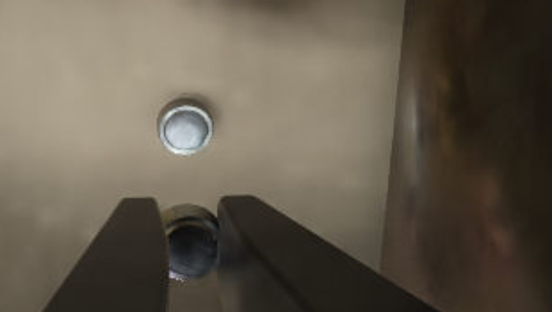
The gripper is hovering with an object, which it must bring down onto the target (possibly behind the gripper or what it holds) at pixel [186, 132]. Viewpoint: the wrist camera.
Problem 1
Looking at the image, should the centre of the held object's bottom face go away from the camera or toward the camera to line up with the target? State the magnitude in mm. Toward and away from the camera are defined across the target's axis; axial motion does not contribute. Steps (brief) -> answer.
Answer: Leading end at [185, 236], target at [186, 132]
Gap along the axis ≈ 34.2 mm
Pushed straight on, it lands at [163, 116]
Its miss has a component of 19.3 px toward the camera
Scale that way ≈ 5.9 px/mm
Offset = 19.3 / 5.9 = 3.3 mm
Final answer: Away, 3.3 mm
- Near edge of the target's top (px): [181, 107]
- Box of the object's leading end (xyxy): [148, 202, 222, 269]
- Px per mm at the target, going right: 6.5
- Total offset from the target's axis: 4.4 mm
